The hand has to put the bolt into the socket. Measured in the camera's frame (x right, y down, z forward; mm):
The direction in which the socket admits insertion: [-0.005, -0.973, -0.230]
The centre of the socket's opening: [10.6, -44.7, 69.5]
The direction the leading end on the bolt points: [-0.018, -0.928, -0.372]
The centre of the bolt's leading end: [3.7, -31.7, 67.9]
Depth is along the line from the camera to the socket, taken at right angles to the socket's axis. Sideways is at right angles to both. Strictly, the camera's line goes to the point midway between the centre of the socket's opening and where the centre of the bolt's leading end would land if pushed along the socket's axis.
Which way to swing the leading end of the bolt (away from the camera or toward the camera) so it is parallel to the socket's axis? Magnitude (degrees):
Away, 8.6°
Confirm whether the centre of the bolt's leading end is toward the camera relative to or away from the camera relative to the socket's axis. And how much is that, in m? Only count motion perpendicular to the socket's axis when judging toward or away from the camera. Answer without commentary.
Toward, 0.005 m
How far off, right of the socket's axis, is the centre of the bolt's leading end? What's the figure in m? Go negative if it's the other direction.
-0.007
